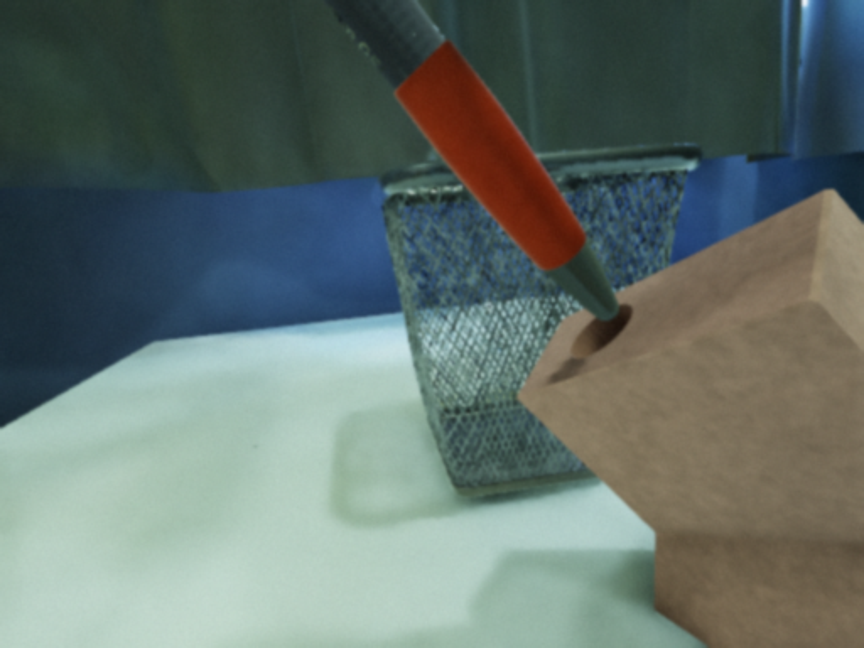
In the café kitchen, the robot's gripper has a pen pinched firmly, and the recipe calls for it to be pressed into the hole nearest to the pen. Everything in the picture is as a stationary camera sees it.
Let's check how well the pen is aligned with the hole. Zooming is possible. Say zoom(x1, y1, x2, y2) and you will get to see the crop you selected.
zoom(420, 150, 730, 460)
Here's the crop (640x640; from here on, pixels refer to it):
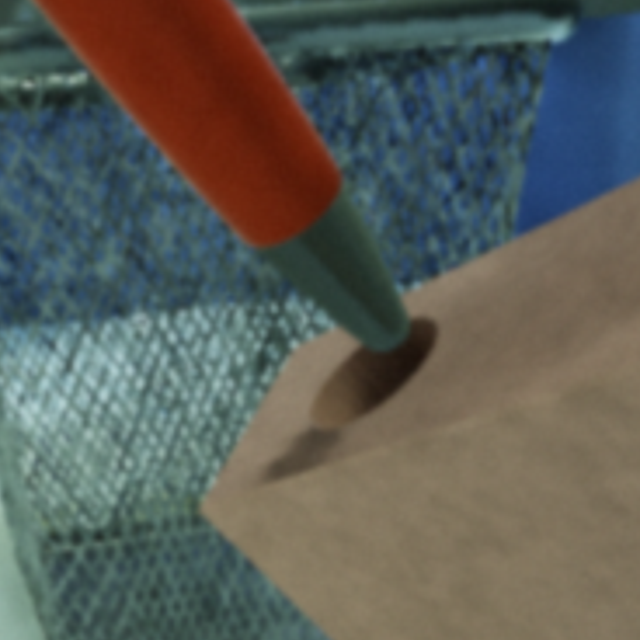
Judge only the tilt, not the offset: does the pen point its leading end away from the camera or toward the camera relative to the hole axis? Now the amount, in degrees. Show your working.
If it were straight, the pen would be seen about 70° from end-on
It's seen about 55° from end-on
Its back end leans 70 - 55 = 15° toward the camera, so its leading end points away from the camera
=> 15 degrees away
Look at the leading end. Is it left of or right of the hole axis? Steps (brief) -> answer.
Leading end at (390,336), hole at (370,372)
Gap along the axis ≈ 1.9 mm
Pushed straight in, it lands at (404,351)
Its miss has a component of 39.7 px right
Scale that way ≈ 10.89 px/mm
Offset = 39.7 / 10.89 = 3.6 mm
=> right
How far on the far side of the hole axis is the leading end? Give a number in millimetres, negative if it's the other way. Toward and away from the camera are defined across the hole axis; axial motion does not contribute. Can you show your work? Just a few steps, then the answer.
Leading end at (390,336), hole at (370,372)
Gap along the axis ≈ 1.9 mm
Pushed straight in, it lands at (404,351)
Its miss has a component of 5.3 px toward the camera
Scale that way ≈ 3.94 px/mm
Offset = 5.3 / 3.94 = 1.3 mm
=> -1.3
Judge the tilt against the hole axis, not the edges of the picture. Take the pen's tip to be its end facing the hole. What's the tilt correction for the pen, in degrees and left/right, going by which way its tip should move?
5° right
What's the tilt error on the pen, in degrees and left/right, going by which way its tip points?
5° left
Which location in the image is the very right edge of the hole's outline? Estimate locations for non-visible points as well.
(433,319)
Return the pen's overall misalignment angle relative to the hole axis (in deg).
16
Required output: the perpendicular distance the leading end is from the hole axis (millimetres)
3.9
